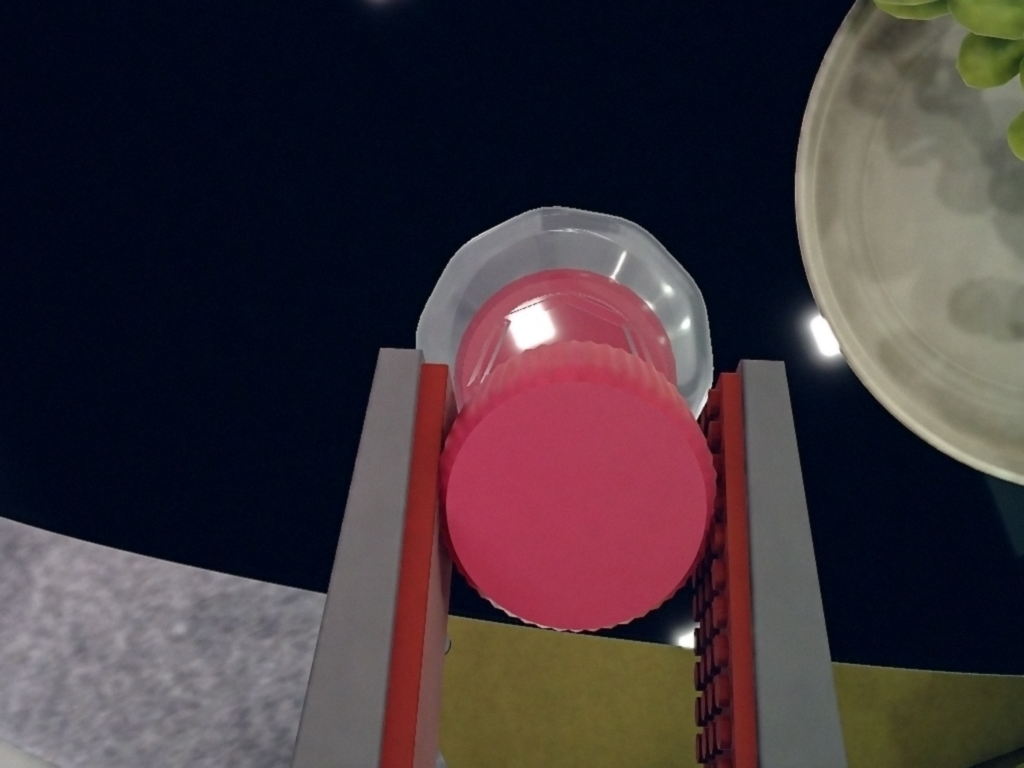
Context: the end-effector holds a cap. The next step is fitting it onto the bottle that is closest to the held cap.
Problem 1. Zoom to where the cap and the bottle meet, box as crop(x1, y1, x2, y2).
crop(400, 110, 1010, 720)
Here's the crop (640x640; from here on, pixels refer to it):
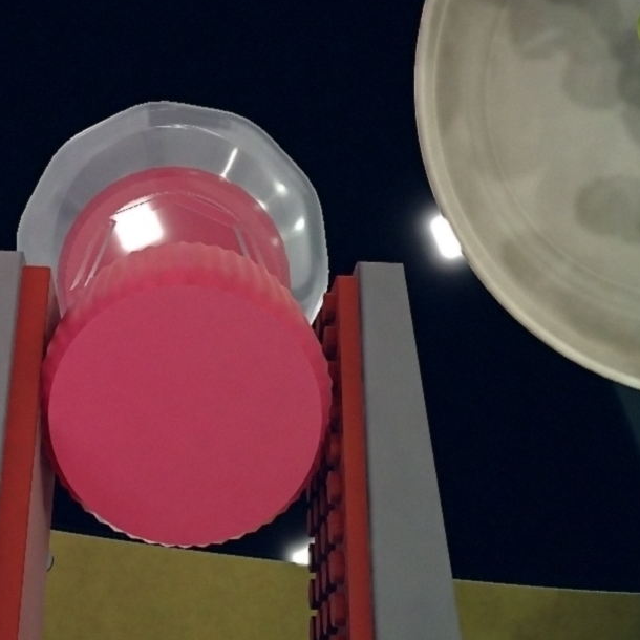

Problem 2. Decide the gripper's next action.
Tilt the cap's back end 7.4° toward the top of the picture, pivoting on its leading end. Move the cap 1.2 mm to the left and 8.3 mm toward the top of the picture. Then guide it straight on.

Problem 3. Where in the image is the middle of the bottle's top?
[173, 293]

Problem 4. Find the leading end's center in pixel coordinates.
[183, 373]

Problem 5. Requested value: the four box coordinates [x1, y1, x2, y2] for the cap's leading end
[50, 241, 318, 498]

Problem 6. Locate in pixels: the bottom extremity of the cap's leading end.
[182, 498]

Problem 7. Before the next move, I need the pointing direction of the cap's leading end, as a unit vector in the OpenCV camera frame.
[0.06, -0.20, 0.98]

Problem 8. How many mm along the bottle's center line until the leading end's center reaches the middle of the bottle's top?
Can't tell exactly when looking along the axis: roughly 6 to 20 mm. A look from the side would help.

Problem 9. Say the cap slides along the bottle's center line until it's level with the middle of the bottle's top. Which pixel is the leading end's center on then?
[182, 361]
